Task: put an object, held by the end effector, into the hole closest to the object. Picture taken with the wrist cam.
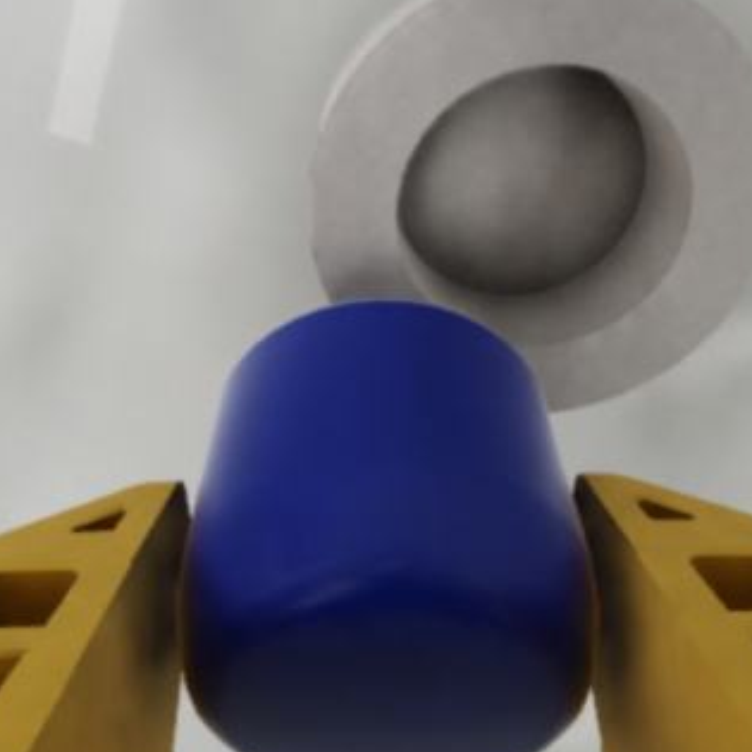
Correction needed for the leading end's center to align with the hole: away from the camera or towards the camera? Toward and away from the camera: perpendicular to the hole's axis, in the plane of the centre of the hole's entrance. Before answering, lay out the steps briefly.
Leading end at (380, 420), hole at (543, 214)
Gap along the axis ≈ 20.3 mm
Pushed straight in, it lands at (376, 348)
Its miss has a component of 81.0 px away from the camera
Scale that way ≈ 5.83 px/mm
Offset = 81.0 / 5.83 = 13.9 mm
Answer: towards
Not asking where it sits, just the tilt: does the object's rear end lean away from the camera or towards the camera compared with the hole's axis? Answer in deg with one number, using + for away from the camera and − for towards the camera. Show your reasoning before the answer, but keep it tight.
Leading end at (380, 420)
30 mm back along its center line: (386, 631)
If it were straight, that would be at (388, 592)
The difference has a component of 42.9 px away from the camera
At about 7.75 px/mm, that's 42.9 / 7.75 = 5.5 mm
Its rear end leans asin(5.5 / 30) = 11° that way, so its leading end points towards the camera
Answer: 11
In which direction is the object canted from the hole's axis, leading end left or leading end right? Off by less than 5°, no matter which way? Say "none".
none
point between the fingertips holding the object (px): (380, 502)
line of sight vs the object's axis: 45°
